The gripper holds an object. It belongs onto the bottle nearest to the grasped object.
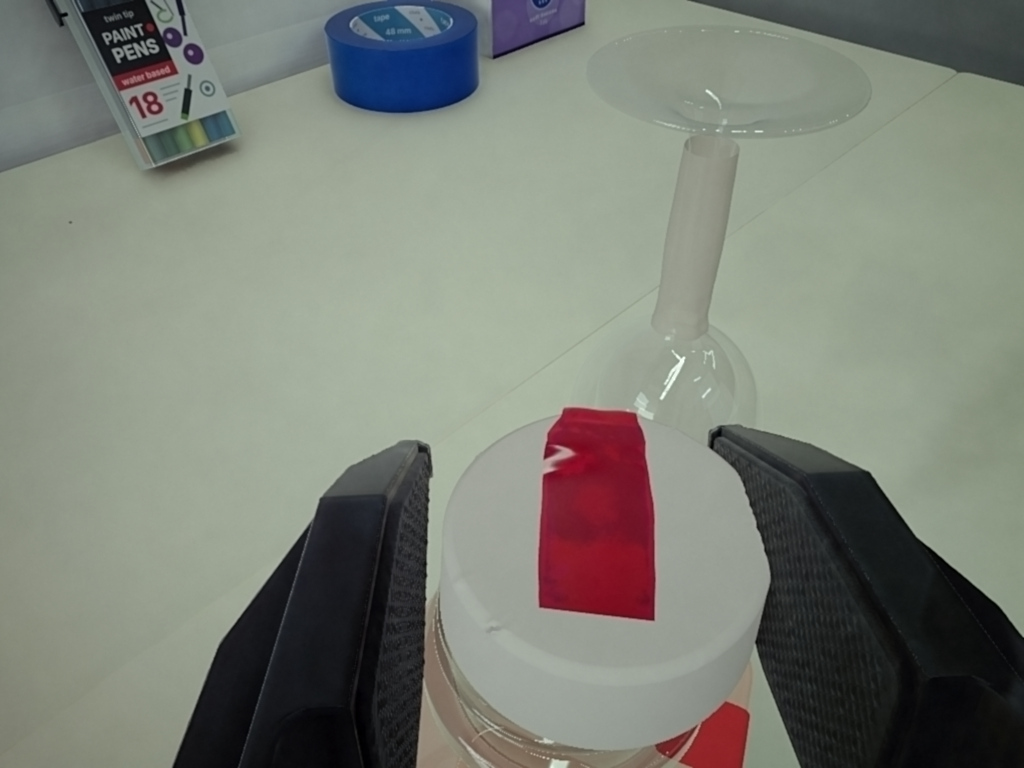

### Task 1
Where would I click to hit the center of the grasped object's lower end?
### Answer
(596, 590)
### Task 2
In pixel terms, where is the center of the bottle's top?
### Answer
(570, 593)
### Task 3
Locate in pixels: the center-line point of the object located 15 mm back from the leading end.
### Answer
(605, 520)
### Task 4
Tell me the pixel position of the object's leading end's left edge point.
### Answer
(444, 569)
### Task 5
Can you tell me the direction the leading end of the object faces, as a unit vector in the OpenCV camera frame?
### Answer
[0.01, 0.72, 0.69]
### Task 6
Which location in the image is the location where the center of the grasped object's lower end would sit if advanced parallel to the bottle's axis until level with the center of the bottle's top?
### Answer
(595, 598)
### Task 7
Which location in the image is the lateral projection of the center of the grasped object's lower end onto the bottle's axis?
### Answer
(571, 585)
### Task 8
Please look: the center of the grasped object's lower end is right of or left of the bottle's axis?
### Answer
right
